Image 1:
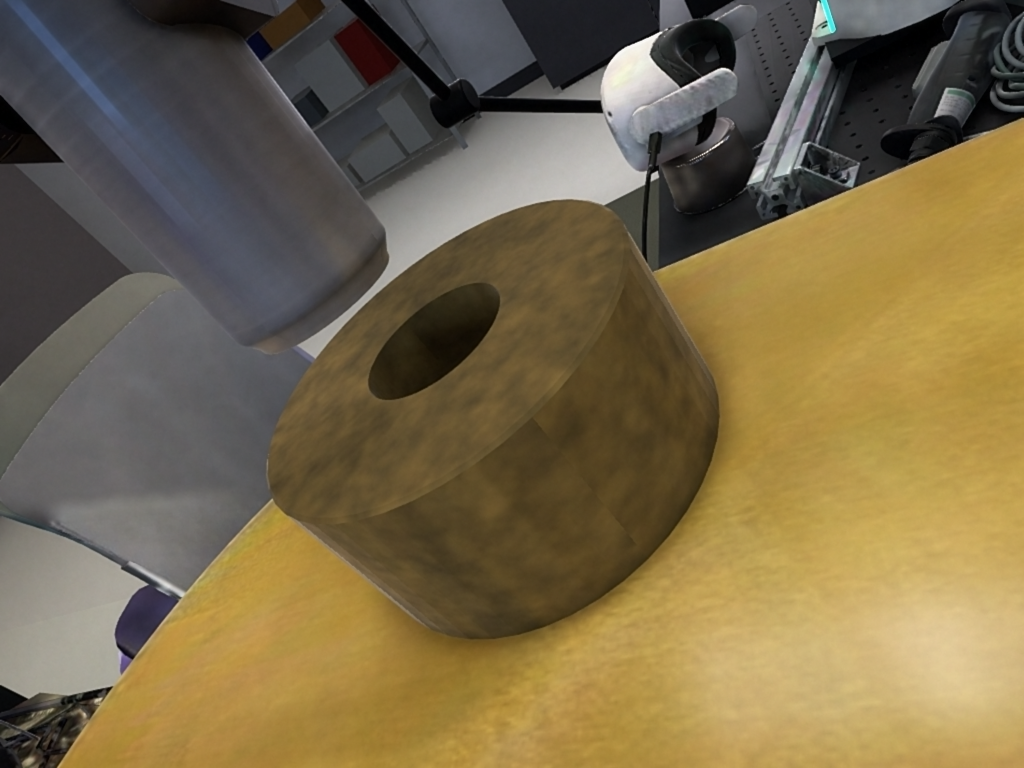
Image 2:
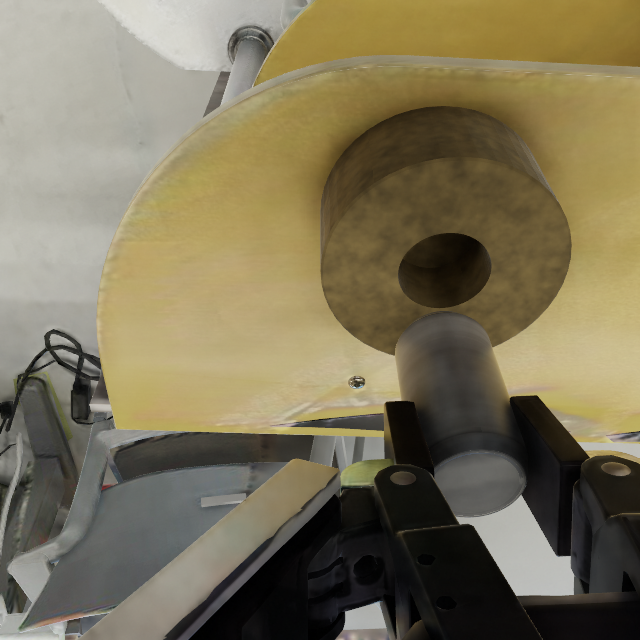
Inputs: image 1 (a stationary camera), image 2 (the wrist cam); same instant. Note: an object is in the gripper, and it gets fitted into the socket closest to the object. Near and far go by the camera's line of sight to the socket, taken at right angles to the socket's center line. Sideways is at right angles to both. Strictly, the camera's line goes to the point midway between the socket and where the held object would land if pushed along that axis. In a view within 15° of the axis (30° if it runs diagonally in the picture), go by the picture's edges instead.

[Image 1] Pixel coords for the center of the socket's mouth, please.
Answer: (432, 338)
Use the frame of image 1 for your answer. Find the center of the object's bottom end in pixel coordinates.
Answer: (326, 301)
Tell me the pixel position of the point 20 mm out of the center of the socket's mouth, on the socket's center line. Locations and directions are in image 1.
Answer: (358, 252)
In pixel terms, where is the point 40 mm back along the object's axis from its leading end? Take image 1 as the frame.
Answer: (122, 60)
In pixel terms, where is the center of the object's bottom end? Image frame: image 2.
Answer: (440, 343)
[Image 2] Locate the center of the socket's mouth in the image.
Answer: (444, 272)
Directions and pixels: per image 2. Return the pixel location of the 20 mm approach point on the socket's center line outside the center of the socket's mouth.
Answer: (454, 313)
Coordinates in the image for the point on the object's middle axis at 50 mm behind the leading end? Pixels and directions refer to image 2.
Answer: (471, 472)
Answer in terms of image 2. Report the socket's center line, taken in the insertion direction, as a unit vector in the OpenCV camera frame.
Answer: [0.00, -0.65, 0.76]
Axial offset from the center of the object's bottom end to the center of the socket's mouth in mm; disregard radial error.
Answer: 19.8 mm
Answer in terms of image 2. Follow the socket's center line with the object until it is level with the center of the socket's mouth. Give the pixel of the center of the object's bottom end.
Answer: (431, 301)
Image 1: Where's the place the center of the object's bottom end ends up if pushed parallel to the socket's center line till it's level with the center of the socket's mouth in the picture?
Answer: (406, 387)
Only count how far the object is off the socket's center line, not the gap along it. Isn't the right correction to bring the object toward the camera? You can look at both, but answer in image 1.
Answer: No
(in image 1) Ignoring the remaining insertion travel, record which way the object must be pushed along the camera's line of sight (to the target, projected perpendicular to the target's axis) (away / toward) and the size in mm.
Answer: Away, 8.1 mm
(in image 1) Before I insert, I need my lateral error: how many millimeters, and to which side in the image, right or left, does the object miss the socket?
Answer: 8.9 mm, left
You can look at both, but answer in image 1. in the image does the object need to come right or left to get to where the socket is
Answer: right
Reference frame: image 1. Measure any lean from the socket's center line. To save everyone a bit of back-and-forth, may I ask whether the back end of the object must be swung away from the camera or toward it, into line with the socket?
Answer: Toward
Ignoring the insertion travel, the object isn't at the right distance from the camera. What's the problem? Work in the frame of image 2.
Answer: It's too far from the camera.
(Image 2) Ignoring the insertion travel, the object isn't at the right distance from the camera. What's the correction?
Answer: Bring it closer to the camera.
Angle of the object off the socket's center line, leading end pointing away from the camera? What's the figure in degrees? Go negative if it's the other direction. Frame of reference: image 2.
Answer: 4.6
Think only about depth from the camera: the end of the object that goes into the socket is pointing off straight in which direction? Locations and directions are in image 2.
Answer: Away from the camera
